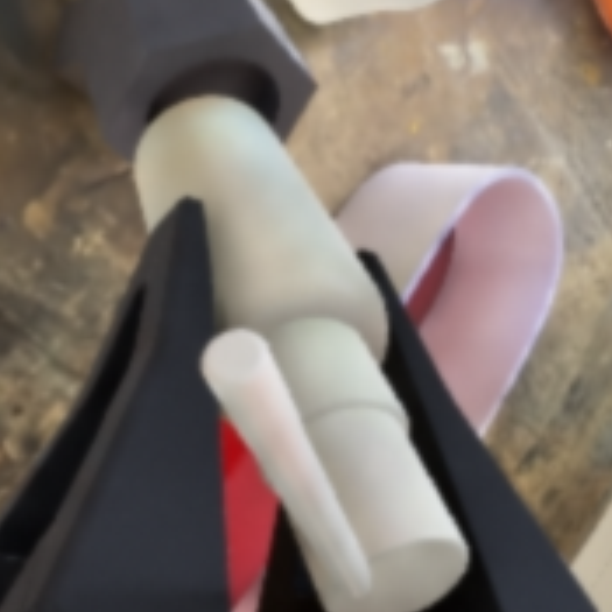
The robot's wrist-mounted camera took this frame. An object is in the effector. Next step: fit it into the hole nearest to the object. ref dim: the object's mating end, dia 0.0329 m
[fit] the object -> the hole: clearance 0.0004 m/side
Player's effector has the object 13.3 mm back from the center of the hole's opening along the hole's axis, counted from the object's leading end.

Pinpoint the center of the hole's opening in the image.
(214, 115)
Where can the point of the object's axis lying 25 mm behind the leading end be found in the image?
(227, 211)
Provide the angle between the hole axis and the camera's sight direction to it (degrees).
43
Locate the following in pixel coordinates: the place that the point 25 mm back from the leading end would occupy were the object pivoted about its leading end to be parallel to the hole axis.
(238, 240)
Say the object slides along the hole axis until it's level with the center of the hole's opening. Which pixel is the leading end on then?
(189, 123)
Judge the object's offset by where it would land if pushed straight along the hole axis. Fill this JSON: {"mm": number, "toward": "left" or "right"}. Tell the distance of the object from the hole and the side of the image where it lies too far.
{"mm": 6.2, "toward": "left"}
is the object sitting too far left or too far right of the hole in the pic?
too far left
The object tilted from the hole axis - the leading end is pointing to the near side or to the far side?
far side
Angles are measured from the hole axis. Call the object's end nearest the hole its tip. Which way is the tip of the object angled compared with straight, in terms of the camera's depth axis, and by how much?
Away from the camera, 19°
